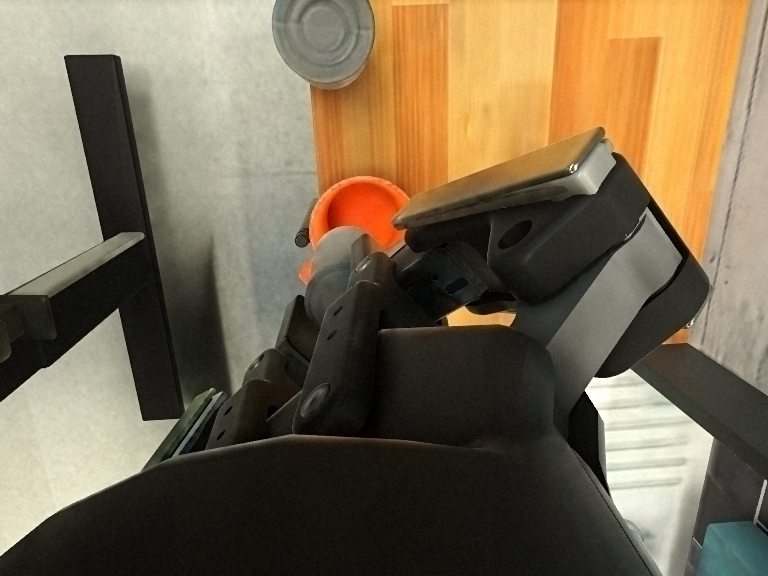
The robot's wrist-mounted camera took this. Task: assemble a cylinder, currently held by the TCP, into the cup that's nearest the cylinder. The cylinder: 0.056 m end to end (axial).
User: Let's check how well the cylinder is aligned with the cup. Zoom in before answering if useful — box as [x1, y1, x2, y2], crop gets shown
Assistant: [210, 60, 480, 330]
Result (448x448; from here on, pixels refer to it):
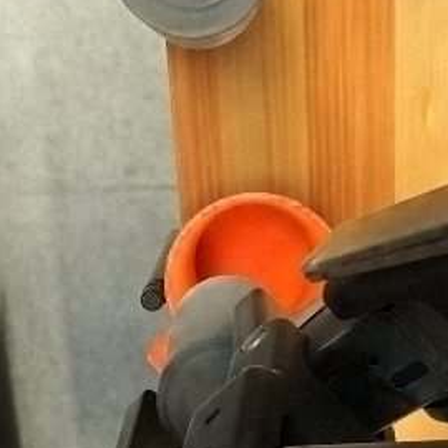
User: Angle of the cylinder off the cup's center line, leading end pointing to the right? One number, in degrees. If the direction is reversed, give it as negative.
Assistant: 1
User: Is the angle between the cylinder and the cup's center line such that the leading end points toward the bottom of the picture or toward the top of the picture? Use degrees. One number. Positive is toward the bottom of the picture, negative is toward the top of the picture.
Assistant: 0
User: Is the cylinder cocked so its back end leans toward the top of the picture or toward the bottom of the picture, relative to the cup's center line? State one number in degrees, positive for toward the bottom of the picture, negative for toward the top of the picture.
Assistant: 0
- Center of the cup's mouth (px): [256, 286]
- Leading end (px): [228, 328]
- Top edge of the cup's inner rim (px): [255, 198]
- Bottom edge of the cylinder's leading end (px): [229, 380]
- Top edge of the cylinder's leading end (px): [227, 274]
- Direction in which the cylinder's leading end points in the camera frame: [-0.06, -0.34, 0.94]
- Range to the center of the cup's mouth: 26.3 cm
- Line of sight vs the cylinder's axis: 16°
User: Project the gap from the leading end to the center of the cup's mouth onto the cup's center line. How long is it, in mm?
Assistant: Hard to tell from nearly end-on: probably 48 to 75 mm. A look from the side would settle it.
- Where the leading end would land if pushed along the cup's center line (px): [227, 283]
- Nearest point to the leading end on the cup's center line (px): [264, 331]
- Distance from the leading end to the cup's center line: 9 mm
